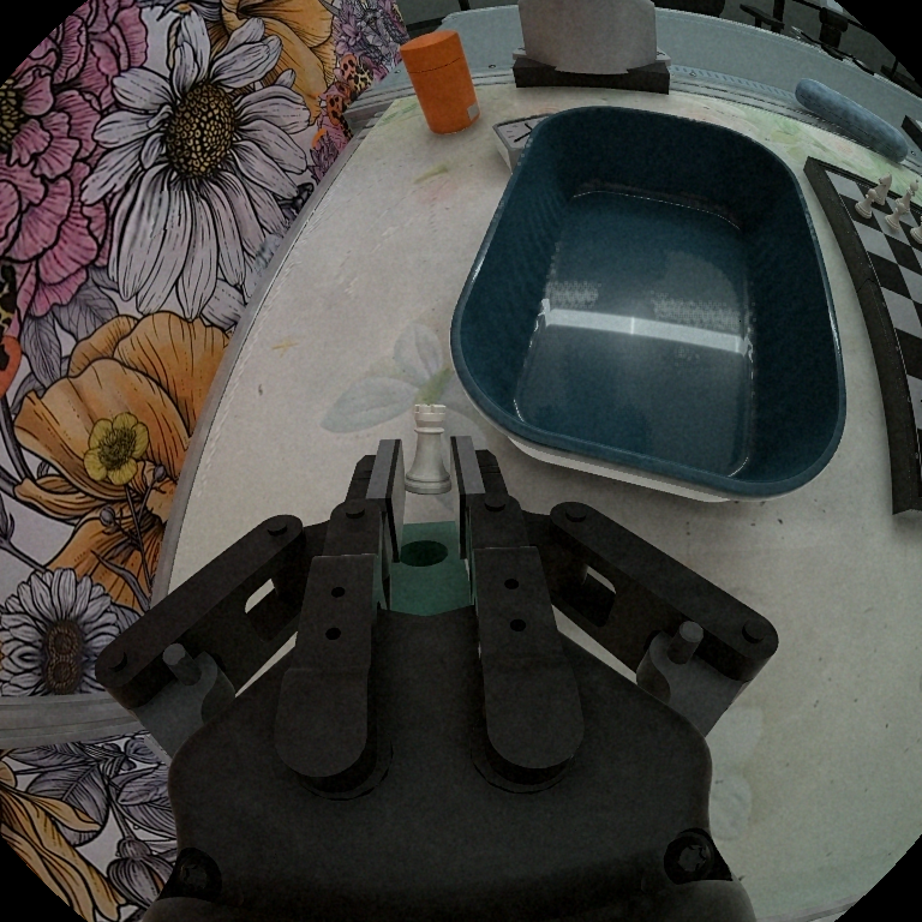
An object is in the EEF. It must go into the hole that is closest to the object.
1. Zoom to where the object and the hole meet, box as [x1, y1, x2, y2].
[340, 360, 620, 640]
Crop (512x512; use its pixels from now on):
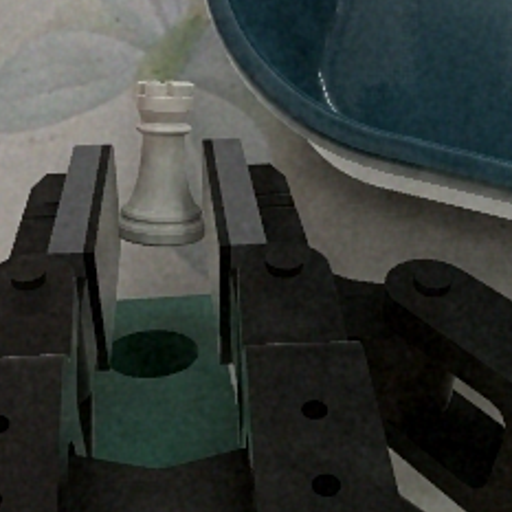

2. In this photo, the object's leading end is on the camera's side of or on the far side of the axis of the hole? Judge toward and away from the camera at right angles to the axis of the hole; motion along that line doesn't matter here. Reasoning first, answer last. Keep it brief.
Leading end at [160, 235], hole at [151, 352]
Gap along the axis ≈ 23.5 mm
Pushed straight in, it lands at [167, 343]
Its miss has a component of 8.6 px away from the camera
Scale that way ≈ 2.5 px/mm
Offset = 8.6 / 2.5 = 3.4 mm
Answer: far side

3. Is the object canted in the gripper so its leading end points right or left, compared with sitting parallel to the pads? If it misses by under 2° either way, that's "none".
left

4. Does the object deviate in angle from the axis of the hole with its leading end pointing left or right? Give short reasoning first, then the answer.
Leading end at [160, 235]
20 mm back along its center line: [163, 130]
If it were straight, that would be at [154, 132]
The difference has a component of 9.3 px right
At about 5.47 px/mm, that's 9.3 / 5.47 = 1.7 mm
Its rear end leans asin(1.7 / 20) = 5° that way, so its leading end points left
Answer: left

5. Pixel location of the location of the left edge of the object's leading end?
[115, 234]

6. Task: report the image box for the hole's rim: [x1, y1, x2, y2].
[104, 330, 198, 378]

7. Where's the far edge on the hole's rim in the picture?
[150, 330]

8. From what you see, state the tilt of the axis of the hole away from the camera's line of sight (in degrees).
59°

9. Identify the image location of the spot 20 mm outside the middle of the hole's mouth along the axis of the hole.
[144, 260]
